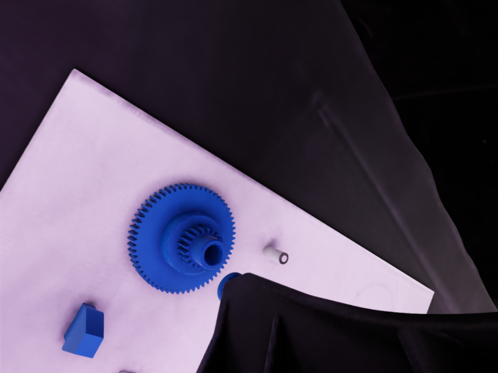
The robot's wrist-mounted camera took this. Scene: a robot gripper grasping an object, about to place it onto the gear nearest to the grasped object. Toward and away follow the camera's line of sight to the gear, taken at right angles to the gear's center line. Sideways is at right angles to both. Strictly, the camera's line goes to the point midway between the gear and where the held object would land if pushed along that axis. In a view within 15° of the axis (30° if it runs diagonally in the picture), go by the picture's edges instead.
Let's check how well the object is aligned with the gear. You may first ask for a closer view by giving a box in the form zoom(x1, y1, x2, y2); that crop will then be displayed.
zoom(150, 210, 270, 330)
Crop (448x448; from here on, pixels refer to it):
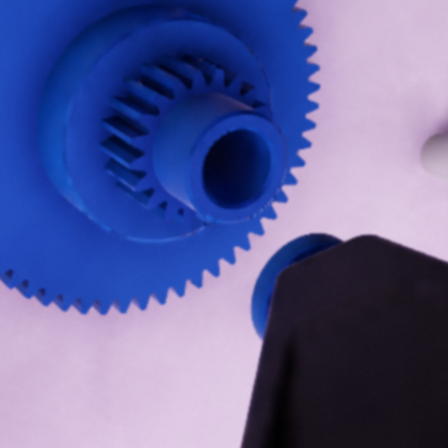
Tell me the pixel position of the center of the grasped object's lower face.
(304, 292)
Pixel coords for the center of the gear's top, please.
(239, 167)
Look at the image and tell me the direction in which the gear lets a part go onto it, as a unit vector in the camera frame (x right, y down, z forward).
[-0.55, -0.12, 0.83]
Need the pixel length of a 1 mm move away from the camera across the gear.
6.4
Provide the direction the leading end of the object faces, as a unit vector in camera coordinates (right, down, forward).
[-0.54, -0.14, 0.83]
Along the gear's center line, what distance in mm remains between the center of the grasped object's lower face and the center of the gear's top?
23.4 mm
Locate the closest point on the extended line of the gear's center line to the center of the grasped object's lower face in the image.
(333, 222)
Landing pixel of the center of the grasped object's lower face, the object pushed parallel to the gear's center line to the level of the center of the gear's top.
(212, 229)
